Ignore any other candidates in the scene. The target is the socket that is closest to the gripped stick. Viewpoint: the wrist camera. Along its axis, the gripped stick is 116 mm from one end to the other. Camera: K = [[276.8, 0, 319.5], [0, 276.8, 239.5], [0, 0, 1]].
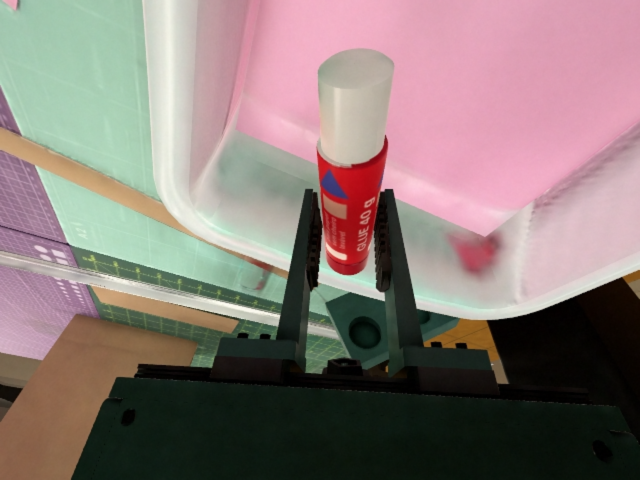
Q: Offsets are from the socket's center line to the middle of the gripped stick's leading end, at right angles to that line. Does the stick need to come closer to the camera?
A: Yes.
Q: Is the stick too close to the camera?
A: No.
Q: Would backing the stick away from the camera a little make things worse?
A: Yes
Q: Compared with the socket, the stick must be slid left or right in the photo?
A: Right
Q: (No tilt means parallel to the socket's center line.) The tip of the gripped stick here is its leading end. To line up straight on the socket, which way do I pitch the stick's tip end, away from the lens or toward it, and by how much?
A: Toward the lens, 9°
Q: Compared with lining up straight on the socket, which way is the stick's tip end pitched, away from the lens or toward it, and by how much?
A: Away from the lens, 9°
